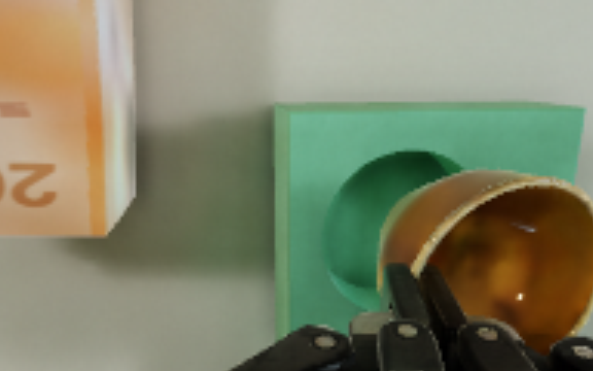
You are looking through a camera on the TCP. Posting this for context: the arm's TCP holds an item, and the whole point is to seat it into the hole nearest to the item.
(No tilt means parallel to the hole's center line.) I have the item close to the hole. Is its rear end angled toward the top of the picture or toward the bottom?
Bottom

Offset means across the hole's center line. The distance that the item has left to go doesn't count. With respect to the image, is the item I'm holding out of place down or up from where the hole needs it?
up

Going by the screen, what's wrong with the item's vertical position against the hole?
It's high

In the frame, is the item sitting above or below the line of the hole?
Above

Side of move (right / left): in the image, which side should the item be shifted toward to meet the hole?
Left

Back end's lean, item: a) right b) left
a

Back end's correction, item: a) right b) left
b
